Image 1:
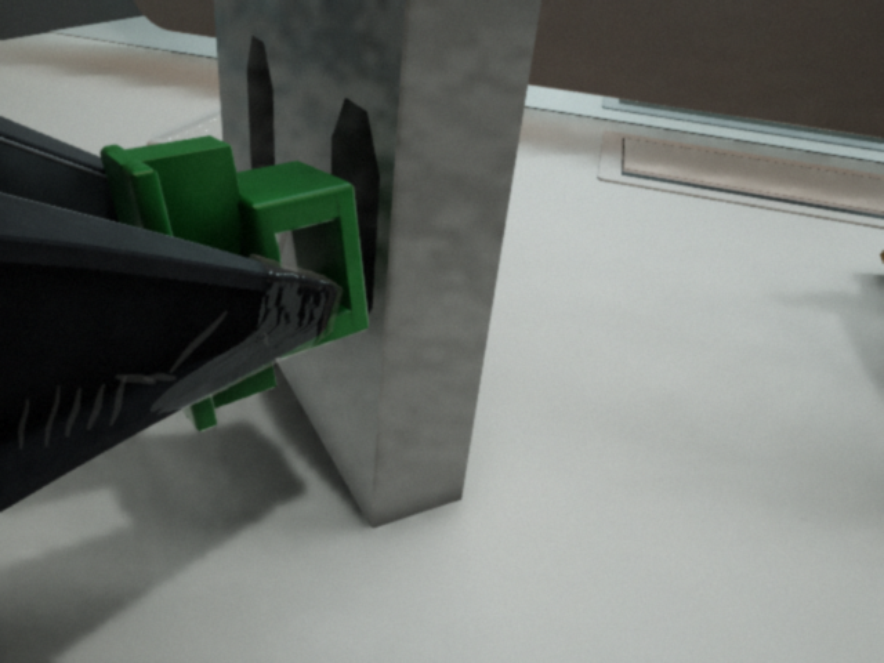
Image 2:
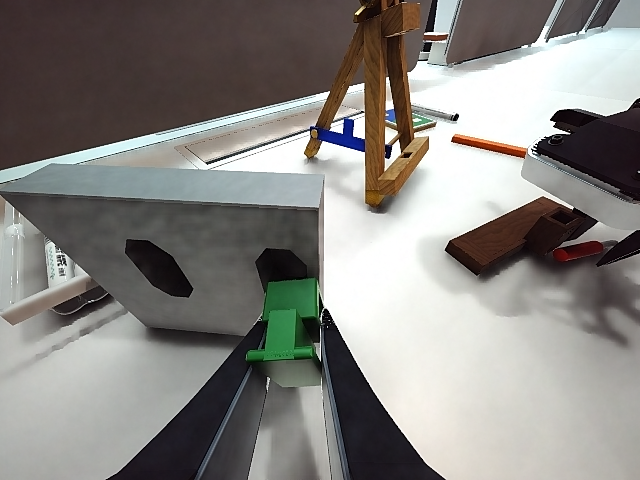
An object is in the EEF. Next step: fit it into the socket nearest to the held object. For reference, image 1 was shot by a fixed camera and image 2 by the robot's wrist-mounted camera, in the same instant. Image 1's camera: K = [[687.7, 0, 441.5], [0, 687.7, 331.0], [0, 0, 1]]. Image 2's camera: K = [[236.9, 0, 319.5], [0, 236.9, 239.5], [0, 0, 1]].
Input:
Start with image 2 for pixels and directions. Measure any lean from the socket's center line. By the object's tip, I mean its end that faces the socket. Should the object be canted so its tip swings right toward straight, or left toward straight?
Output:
Right
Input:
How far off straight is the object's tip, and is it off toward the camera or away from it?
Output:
4°, toward the camera
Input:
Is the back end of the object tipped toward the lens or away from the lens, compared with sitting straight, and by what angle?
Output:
Away from the lens, 4°
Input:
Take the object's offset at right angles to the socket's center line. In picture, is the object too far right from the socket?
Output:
Yes
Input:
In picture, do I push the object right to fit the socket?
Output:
No
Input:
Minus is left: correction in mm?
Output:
-8.0 mm
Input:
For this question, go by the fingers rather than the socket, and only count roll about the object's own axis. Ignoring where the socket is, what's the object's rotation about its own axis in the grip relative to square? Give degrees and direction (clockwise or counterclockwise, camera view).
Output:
8° counterclockwise
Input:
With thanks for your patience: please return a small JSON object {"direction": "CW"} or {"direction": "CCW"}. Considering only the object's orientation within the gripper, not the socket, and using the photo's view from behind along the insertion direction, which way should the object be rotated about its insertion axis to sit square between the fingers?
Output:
{"direction": "CW"}
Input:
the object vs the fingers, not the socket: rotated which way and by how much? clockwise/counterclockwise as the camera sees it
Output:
counterclockwise, 8°
